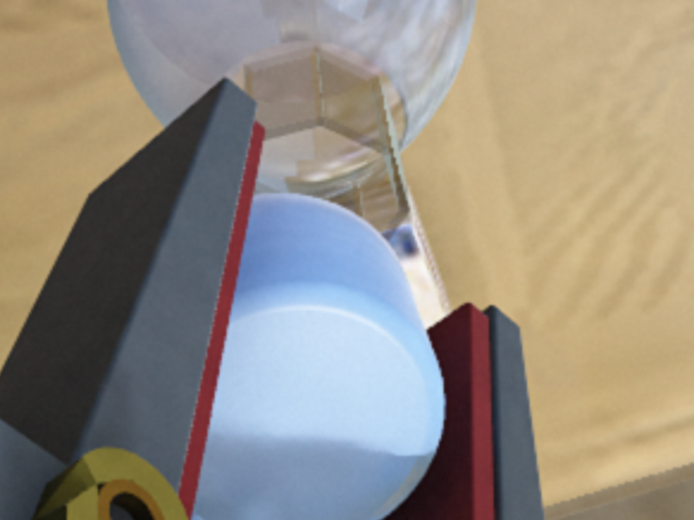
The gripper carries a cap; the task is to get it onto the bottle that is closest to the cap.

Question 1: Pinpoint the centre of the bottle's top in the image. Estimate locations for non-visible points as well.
[309, 203]
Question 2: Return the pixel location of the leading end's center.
[270, 320]
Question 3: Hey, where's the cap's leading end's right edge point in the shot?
[410, 305]
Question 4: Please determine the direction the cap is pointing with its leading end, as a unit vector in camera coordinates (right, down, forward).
[-0.14, -0.36, 0.92]
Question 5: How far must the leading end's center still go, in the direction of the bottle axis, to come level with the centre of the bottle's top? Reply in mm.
30.1 mm
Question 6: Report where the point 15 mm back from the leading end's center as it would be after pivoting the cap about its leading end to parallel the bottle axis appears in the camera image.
[274, 412]
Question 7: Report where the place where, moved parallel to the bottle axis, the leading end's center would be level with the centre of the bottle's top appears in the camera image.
[264, 172]
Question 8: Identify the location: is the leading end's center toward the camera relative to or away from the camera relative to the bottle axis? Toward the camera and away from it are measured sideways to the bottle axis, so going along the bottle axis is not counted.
Toward
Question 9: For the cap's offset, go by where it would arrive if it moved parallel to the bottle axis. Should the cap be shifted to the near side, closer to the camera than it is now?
No
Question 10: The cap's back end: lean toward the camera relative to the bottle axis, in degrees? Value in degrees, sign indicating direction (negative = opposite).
10
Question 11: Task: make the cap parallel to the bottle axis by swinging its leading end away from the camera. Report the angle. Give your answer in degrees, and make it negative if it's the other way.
-10
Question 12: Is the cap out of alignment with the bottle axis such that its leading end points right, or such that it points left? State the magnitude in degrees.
Left, 5°
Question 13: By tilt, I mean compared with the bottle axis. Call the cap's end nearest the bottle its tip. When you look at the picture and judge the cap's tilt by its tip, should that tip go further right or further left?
The tip should go further right.
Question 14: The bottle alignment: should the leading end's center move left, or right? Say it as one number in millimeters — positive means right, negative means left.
5.6
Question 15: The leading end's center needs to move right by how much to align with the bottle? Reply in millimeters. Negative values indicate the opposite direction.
5.6
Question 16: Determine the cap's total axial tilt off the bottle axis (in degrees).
11°
